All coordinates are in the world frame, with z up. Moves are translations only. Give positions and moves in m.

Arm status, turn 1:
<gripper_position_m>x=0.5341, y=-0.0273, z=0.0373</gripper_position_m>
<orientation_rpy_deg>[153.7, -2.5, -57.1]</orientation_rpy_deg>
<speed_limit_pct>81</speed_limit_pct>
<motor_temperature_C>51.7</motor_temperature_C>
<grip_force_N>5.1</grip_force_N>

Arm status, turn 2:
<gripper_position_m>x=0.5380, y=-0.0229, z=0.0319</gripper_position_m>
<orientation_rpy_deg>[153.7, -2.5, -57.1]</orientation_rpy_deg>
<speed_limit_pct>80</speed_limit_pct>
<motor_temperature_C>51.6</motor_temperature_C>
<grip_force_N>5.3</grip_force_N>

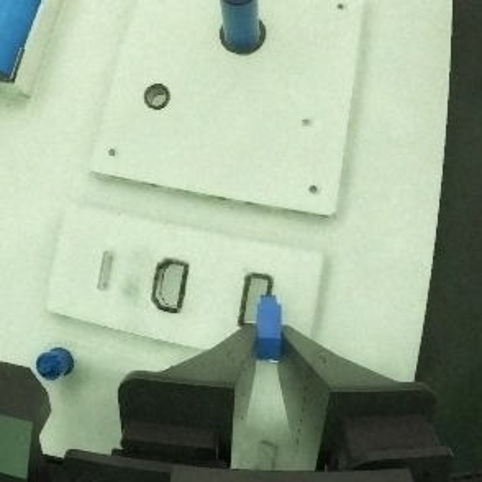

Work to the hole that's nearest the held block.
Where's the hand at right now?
x=0.5380, y=-0.0229, z=0.0319
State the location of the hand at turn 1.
x=0.5341, y=-0.0273, z=0.0373
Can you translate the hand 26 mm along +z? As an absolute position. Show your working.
Now at x=0.5380, y=-0.0229, z=0.0319
Move by x=0.0000, y=0.0000, z=0.0260
x: 0.5380 + 0.0000 = 0.5380
y: -0.0229 + 0.0000 = -0.0229
z: 0.0319 + 0.0260 = 0.0579
=> x=0.5380, y=-0.0229, z=0.0579
